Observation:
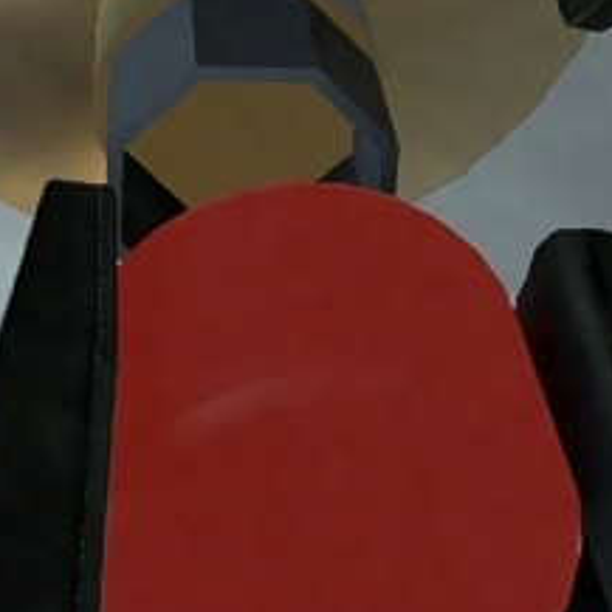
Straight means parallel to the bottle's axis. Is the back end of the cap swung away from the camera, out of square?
Yes
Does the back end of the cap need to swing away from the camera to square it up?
No
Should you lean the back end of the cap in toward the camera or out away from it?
toward
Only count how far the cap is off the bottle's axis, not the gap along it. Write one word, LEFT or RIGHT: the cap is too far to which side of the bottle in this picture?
RIGHT
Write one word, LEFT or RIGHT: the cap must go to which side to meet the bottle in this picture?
LEFT
